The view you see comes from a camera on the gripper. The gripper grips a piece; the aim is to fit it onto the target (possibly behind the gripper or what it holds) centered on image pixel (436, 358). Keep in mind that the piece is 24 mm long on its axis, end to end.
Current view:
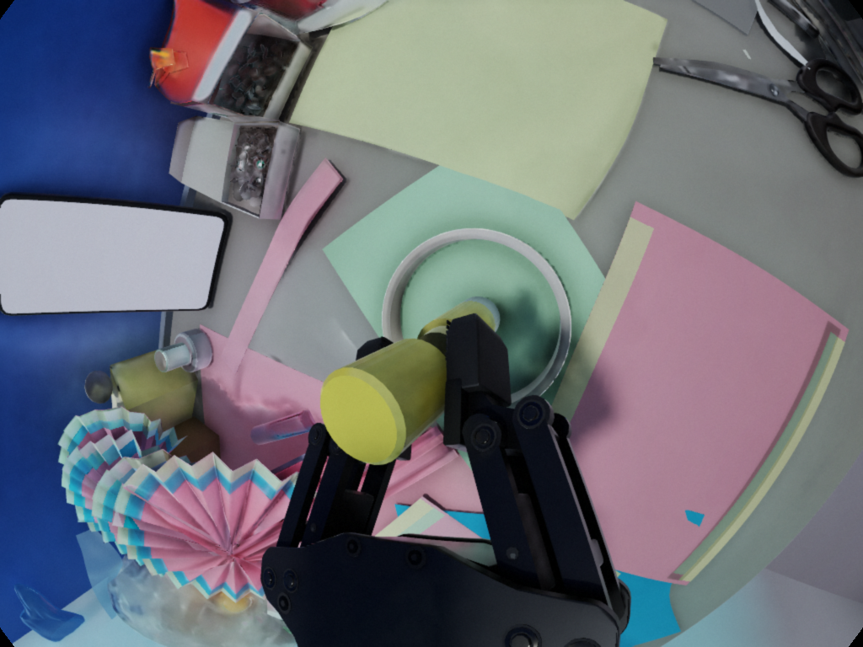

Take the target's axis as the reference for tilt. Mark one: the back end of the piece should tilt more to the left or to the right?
right
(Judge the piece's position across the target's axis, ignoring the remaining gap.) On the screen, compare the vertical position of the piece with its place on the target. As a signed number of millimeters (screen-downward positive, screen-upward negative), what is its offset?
-1.4 mm
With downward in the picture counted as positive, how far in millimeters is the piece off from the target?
-1.4 mm
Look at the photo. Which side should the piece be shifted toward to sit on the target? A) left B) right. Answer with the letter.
A
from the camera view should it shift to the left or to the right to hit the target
to the left
